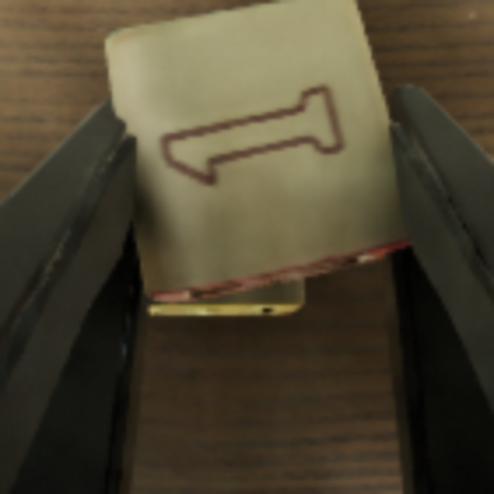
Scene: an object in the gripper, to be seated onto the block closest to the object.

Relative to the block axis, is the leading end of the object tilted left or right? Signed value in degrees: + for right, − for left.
0

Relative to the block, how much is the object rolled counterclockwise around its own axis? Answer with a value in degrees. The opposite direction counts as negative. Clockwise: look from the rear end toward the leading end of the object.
+10

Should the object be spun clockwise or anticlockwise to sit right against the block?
clockwise

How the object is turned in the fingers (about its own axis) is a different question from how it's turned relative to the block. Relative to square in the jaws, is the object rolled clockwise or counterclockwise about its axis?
Counterclockwise

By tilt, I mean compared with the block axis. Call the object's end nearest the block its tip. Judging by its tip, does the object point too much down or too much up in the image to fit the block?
up

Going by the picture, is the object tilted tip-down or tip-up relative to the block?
tip-up

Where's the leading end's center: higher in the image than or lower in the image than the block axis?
Higher

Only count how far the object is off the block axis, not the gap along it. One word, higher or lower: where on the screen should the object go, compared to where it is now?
lower

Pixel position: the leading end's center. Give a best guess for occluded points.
(251, 182)

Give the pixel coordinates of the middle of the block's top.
(201, 209)

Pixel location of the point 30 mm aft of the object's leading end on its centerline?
(258, 135)

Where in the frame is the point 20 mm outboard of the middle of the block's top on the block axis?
(195, 182)

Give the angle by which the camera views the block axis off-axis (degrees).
10°

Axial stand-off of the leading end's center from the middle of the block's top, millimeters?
Hard to tell when looking along the axis: probably 4 to 17 mm. A side view would settle it.

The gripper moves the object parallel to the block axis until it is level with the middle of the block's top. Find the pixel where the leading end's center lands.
(250, 193)

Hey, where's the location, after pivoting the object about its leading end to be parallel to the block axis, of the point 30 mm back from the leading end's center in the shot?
(256, 125)
